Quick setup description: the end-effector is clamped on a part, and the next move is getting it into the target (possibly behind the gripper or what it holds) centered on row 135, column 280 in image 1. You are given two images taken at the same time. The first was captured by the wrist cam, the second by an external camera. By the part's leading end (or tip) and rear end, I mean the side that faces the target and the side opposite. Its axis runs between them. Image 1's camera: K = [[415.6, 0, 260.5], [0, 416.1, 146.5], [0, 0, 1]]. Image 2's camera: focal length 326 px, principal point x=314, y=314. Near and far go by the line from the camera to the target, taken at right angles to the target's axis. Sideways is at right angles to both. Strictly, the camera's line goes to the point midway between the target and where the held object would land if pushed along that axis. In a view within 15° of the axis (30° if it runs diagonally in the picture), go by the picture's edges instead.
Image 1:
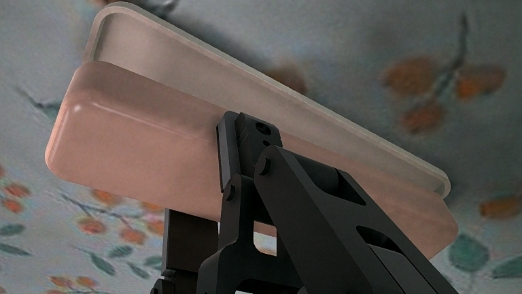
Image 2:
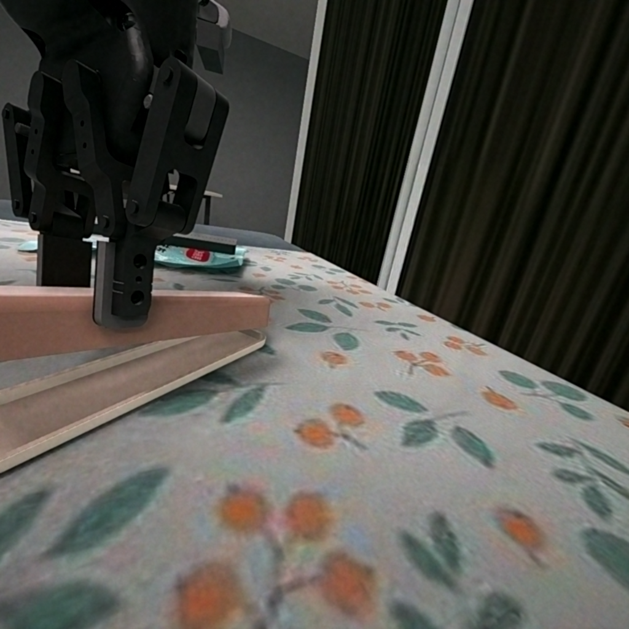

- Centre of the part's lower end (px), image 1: x=279, y=172
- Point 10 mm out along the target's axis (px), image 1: x=279, y=149
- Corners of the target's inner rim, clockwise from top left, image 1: x=107, y=2, x=454, y=187, x=397, y=225, x=83, y=77
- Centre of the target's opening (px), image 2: x=145, y=366
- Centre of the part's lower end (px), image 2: x=150, y=332
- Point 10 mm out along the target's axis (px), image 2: x=145, y=351
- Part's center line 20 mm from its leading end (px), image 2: x=152, y=298
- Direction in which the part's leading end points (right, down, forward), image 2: [-0.11, 0.99, 0.11]
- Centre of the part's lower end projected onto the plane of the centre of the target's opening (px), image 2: x=150, y=366
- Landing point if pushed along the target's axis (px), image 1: x=282, y=139

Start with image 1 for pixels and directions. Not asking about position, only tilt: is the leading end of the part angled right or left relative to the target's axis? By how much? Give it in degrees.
Left, 13 degrees

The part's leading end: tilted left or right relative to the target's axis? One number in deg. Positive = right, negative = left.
-13

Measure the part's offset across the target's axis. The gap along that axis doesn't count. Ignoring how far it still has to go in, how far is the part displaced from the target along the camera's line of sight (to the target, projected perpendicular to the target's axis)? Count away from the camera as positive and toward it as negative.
+2.4 mm

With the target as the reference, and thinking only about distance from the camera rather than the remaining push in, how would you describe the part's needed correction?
Closer to the camera

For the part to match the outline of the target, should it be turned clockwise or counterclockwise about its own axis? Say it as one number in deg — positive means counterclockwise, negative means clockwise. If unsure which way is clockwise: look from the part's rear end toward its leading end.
1

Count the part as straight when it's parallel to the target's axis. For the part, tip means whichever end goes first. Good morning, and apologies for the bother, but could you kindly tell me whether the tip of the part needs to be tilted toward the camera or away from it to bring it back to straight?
Toward
